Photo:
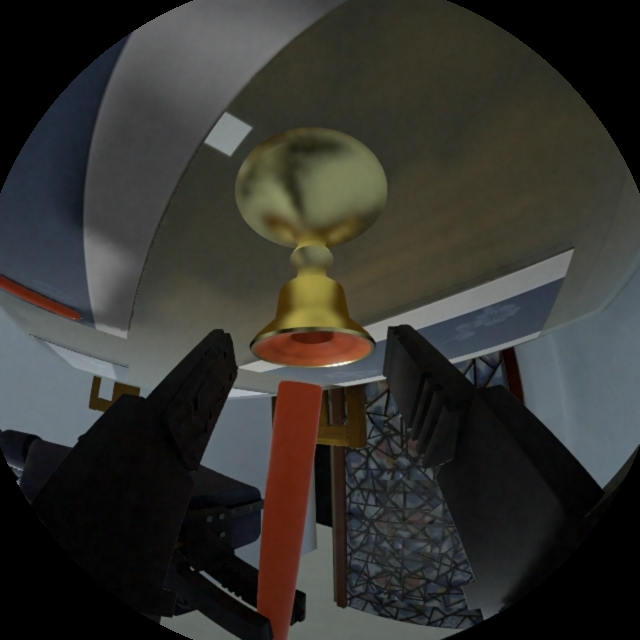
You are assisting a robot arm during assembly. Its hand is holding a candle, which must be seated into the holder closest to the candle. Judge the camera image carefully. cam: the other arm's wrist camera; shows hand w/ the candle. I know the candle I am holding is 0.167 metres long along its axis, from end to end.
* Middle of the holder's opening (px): (312,353)
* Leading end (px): (301,383)
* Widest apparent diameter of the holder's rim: 111 px
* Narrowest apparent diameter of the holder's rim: 32 px
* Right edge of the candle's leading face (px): (323,386)
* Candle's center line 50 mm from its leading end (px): (280,549)
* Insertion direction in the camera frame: [-0.03, -0.91, 0.41]
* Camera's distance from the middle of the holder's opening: 6.6 cm
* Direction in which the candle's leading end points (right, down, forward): [0.12, -0.93, 0.35]
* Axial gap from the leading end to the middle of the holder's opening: 8.7 mm
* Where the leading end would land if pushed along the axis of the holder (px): (300,352)

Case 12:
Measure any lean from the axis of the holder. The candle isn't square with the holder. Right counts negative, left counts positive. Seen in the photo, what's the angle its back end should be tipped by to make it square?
-8.1°

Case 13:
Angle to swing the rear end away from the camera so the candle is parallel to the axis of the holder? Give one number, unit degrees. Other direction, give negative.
-4.4

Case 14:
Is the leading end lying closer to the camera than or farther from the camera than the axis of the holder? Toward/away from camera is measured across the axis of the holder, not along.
Closer

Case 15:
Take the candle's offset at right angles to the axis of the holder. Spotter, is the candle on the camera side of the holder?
Yes
